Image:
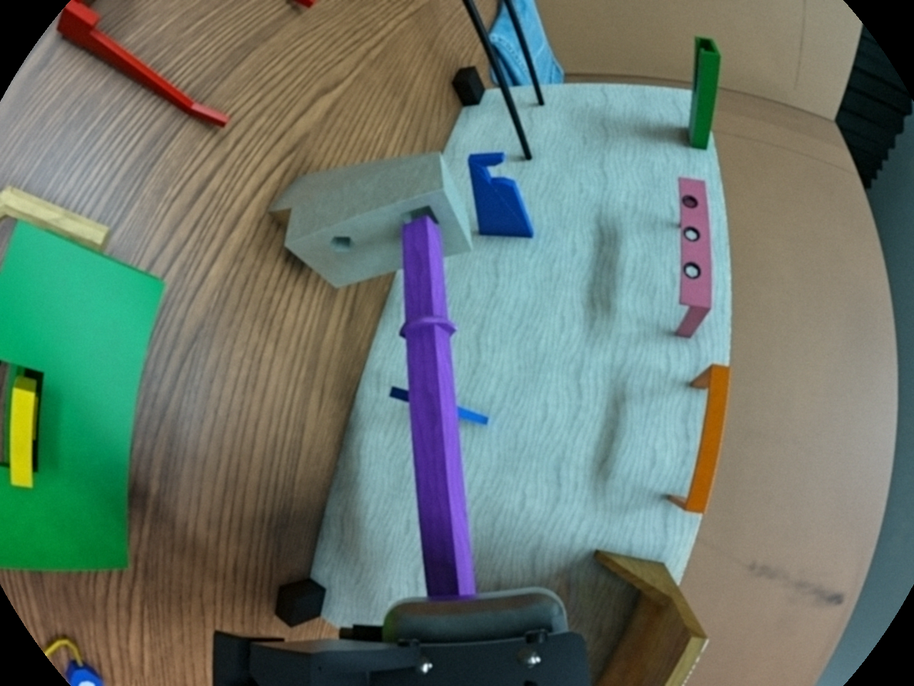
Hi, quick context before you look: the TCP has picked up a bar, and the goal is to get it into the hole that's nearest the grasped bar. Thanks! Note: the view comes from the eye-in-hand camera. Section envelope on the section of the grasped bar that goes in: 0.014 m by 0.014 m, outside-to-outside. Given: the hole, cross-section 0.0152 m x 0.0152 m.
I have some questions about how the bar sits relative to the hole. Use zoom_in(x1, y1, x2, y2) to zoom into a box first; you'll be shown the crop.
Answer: zoom_in(340, 180, 480, 320)
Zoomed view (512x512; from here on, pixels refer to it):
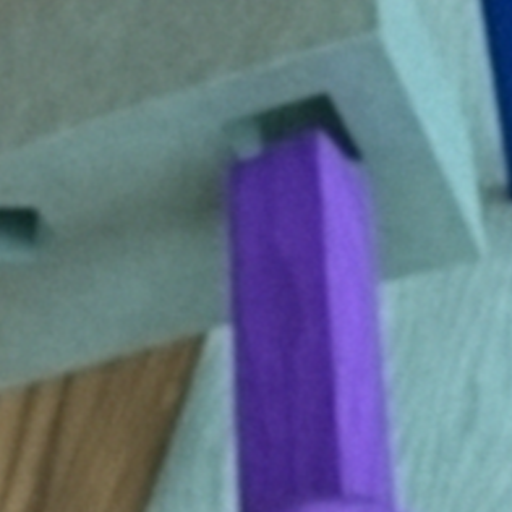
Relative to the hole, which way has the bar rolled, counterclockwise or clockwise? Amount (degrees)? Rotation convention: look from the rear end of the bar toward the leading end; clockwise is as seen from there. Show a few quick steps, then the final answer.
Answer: Across its leading end, its midline runs from (253, 191) to (344, 156)
Matched to the hole, that would run from (249, 187) to (347, 160)
So it's rolled about 8° counterclockwise
So: Counterclockwise, 8°
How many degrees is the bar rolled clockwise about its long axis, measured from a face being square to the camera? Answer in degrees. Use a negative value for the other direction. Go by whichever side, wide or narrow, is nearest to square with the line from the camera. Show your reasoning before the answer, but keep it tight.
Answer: Across its leading end, its midline runs from (253, 191) to (344, 156)
Square to the camera, that would run from (245, 177) to (350, 170)
So it's rolled about 27° counterclockwise
So: -27
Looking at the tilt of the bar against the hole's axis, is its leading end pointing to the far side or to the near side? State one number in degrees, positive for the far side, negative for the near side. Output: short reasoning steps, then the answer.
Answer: If it were straight, the bar would be seen about 50° from end-on
It's seen about 51° from end-on
Its rear end leans 51 - 50 = 1° to the far side, so its leading end points to the near side
So: -1
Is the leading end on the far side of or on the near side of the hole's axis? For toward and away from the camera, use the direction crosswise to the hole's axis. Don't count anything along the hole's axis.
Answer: Far side
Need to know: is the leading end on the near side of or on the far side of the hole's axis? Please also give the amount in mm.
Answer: Far side, 3.6 mm
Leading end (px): (298, 173)
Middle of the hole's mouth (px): (293, 142)
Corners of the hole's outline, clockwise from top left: (218, 123), (327, 90), (365, 160), (262, 189)
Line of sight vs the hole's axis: 48°
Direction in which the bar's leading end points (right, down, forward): [-0.09, -0.94, 0.34]
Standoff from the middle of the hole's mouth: 2.6 mm
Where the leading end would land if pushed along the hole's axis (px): (297, 159)
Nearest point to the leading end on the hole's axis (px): (294, 156)
